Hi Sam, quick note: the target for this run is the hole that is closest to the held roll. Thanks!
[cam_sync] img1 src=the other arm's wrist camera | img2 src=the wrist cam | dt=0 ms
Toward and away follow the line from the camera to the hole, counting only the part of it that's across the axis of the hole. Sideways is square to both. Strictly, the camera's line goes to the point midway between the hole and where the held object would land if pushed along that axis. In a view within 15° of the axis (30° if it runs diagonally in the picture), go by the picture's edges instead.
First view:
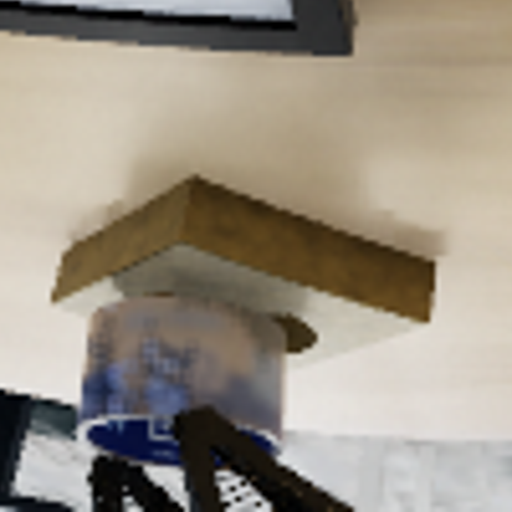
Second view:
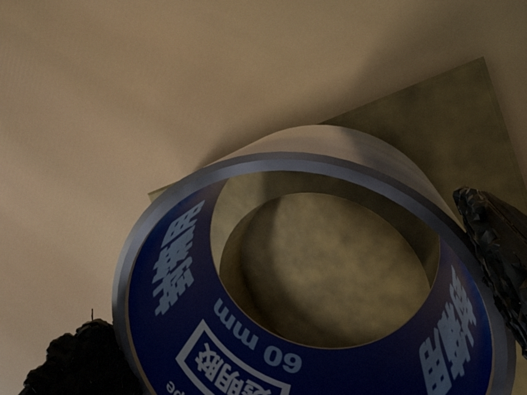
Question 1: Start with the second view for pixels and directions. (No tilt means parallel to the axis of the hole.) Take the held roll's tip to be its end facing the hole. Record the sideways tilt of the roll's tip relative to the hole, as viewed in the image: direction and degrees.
Left, 8°

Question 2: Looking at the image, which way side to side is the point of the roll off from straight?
Left

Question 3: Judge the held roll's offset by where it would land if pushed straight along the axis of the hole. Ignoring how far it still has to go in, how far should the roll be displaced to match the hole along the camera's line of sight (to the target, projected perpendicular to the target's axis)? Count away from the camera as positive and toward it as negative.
+24.9 mm
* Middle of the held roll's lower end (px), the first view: x=186, y=333
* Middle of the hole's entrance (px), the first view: x=223, y=326
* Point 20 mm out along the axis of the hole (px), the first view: x=215, y=366
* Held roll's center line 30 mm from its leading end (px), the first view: x=182, y=396
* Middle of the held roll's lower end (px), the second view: x=316, y=249
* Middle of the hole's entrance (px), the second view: x=314, y=297
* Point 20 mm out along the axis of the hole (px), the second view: x=299, y=325
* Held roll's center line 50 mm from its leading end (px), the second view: x=291, y=341
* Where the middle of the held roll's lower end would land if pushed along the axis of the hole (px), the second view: x=326, y=236
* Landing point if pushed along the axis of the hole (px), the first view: x=192, y=305
